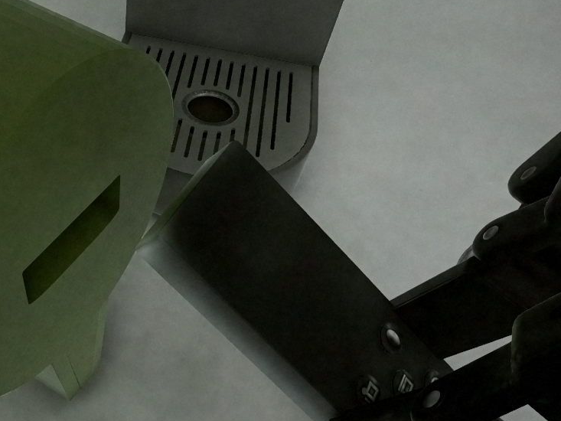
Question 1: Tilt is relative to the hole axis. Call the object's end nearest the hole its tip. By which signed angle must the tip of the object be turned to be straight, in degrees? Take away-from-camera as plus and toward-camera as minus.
+26.1°

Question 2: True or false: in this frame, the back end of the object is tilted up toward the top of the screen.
False

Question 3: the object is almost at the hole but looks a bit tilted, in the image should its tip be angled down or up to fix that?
its tip should be angled down.

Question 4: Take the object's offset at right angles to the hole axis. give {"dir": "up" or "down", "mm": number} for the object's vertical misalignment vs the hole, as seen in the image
{"dir": "up", "mm": 23.7}

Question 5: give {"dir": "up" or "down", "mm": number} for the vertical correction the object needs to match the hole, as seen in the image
{"dir": "down", "mm": 23.7}

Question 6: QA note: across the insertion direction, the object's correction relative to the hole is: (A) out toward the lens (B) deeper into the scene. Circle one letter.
A

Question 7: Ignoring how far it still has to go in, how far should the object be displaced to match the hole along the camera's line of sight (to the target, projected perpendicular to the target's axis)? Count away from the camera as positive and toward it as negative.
-4.8 mm

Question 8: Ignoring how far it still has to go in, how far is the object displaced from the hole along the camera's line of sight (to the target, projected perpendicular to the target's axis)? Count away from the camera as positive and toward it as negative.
+4.8 mm
